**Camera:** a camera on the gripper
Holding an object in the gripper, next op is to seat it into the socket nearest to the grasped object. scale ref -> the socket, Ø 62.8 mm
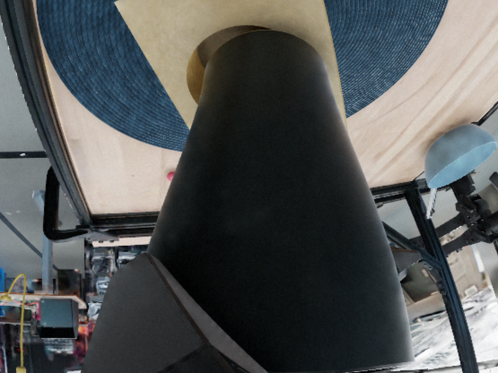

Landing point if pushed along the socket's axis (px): [266, 81]
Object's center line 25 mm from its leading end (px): [267, 115]
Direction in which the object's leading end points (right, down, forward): [0.07, -0.71, 0.70]
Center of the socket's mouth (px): [248, 81]
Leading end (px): [266, 82]
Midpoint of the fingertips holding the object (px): [155, 271]
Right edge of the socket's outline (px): [310, 83]
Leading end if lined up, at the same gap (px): [248, 83]
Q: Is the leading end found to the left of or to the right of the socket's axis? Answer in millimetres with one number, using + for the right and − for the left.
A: +9.0
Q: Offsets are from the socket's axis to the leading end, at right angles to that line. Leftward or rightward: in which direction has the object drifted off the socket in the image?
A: Rightward
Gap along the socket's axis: 1.1 mm
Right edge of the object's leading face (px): [325, 84]
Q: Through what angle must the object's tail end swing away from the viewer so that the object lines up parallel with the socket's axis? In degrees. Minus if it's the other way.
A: 0
